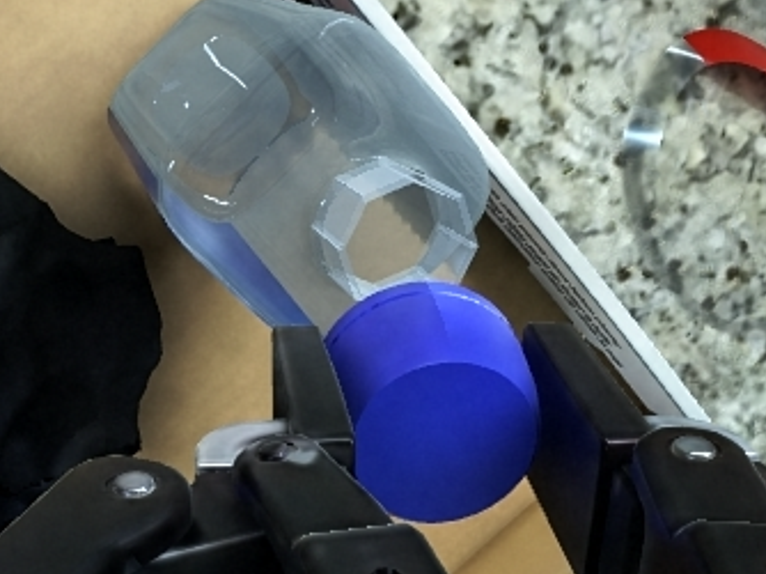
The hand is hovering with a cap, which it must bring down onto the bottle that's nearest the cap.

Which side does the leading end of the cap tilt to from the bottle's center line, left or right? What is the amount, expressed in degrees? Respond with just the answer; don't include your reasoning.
Right, 9.1°
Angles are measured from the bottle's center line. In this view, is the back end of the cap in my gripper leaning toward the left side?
Yes
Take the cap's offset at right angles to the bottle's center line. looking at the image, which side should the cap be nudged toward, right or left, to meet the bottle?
right
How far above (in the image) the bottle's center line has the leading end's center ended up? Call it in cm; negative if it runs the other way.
-1.2
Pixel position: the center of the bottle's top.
(408, 246)
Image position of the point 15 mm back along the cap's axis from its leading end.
(434, 421)
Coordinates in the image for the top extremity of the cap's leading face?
(423, 277)
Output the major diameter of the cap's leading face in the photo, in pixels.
211 px
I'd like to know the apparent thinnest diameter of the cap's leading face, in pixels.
181 px
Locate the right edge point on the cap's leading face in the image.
(518, 375)
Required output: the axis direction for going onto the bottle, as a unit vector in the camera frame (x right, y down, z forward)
[-0.17, -0.32, 0.93]
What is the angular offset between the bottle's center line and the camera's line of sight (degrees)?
24.9°
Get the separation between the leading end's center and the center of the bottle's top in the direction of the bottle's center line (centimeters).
3.1 cm
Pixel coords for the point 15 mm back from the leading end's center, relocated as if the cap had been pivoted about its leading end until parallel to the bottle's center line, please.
(452, 412)
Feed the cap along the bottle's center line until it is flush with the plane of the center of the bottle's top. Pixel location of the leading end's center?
(353, 314)
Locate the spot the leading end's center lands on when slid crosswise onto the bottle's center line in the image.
(479, 296)
